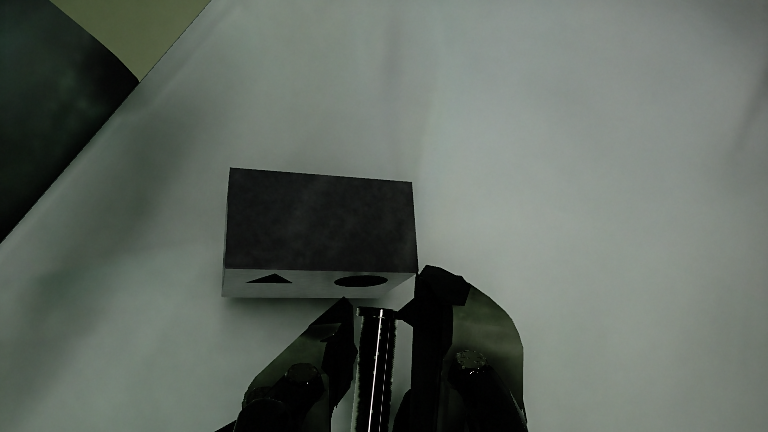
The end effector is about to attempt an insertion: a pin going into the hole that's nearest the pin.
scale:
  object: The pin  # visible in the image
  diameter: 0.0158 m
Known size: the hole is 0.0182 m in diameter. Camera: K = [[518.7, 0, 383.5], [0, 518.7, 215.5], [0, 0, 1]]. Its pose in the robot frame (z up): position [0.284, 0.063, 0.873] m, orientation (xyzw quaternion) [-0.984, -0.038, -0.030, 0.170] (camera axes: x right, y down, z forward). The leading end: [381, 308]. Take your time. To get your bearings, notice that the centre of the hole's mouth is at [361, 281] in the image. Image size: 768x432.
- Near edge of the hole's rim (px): [360, 275]
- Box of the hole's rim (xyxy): [334, 275, 387, 287]
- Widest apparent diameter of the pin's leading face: 48 px
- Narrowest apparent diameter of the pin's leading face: 1 px
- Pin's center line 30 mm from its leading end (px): [372, 403]
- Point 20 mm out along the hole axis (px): [363, 341]
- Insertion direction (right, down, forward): [-0.05, -0.94, 0.33]
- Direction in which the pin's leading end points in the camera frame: [0.09, -0.97, 0.20]
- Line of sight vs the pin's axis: 88.4°
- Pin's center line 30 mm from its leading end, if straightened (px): [385, 404]

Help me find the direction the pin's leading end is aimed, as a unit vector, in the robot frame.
[0.02, 0.99, 0.14]

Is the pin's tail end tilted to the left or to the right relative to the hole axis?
Left

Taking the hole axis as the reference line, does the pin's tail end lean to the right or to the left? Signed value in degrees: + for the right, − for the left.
-8.2

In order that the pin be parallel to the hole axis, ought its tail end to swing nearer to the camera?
Yes

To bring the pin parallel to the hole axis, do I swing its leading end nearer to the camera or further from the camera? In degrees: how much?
Further, 7.7°

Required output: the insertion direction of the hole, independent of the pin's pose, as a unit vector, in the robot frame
[-0.12, 0.99, 0.00]

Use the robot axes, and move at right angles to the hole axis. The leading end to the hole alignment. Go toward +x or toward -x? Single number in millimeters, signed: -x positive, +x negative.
6.2

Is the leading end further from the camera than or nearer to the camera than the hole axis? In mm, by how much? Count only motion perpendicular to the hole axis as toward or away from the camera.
Nearer, 2.0 mm
